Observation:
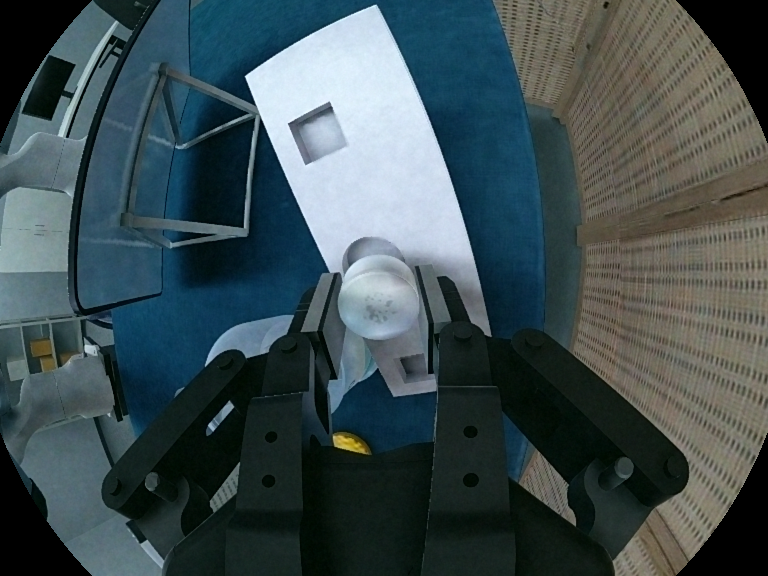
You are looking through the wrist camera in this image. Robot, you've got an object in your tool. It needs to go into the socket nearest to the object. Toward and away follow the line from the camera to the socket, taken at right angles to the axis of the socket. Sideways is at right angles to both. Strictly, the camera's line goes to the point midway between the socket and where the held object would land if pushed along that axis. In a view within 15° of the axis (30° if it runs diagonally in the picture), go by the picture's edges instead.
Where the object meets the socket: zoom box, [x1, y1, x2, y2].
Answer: [310, 200, 490, 380]
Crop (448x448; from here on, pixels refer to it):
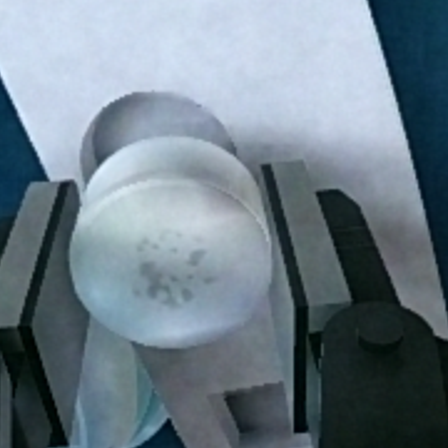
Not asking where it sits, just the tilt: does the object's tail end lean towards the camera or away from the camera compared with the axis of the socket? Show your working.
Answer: Leading end at (172, 220)
10 mm back along its center line: (171, 253)
If it were straight, that would be at (160, 252)
The difference has a component of 3.7 px towards the camera
At about 5.56 px/mm, that's 3.7 / 5.56 = 0.7 mm
Its tail end leans asin(0.7 / 10) = 4° that way, so its leading end points away from the camera
Answer: Towards
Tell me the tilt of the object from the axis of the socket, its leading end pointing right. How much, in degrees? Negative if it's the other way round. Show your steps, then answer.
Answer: Leading end at (172, 220)
10 mm back along its center line: (171, 253)
If it were straight, that would be at (160, 252)
The difference has a component of 10.2 px right
At about 6.65 px/mm, that's 10.2 / 6.65 = 1.5 mm
Its tail end leans asin(1.5 / 10) = 9° that way, so its leading end points left
Answer: -9
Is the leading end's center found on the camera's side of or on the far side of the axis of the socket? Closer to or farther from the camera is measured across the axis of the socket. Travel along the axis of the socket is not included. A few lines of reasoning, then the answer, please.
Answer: Leading end at (172, 220), socket at (158, 168)
Gap along the axis ≈ 25.7 mm
Pushed straight in, it lands at (197, 158)
Its miss has a component of 25.6 px towards the camera
Scale that way ≈ 4.57 px/mm
Offset = 25.6 / 4.57 = 5.6 mm
Answer: Camera's side
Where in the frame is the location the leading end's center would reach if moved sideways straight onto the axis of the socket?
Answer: (126, 232)
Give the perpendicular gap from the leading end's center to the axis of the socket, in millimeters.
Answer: 8.4
